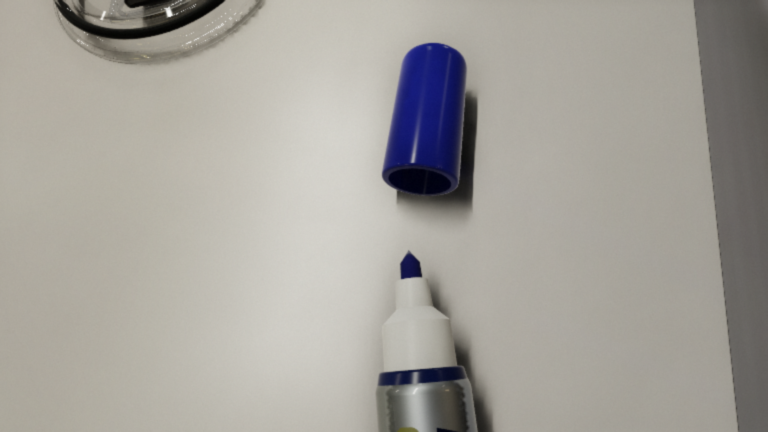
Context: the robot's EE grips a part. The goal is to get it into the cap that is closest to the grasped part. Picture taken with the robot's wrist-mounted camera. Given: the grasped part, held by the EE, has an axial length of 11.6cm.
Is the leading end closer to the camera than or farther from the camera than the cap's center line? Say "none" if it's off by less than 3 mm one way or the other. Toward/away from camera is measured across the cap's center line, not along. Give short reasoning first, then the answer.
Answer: Leading end at (408, 249), cap at (419, 182)
Gap along the axis ≈ 18.2 mm
Pushed straight in, it lands at (418, 175)
Its miss has a component of 6.4 px closer to the camera
Scale that way ≈ 1.66 px/mm
Offset = 6.4 / 1.66 = 3.9 mm
=> closer
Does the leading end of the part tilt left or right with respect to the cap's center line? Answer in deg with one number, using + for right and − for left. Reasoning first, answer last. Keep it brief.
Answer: Leading end at (408, 249)
30 mm back along its center line: (423, 395)
If it were straight, that would be at (390, 394)
The difference has a component of 33.2 px right
At about 5.04 px/mm, that's 33.2 / 5.04 = 6.6 mm
Its rear end leans asin(6.6 / 30) = 13° that way, so its leading end points left
=> -13
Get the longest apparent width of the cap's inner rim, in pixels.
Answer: 63 px
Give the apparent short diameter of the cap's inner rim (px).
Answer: 25 px
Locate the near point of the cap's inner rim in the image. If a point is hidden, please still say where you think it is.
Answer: (421, 168)
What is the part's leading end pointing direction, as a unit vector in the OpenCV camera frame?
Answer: [-0.08, -0.94, 0.35]
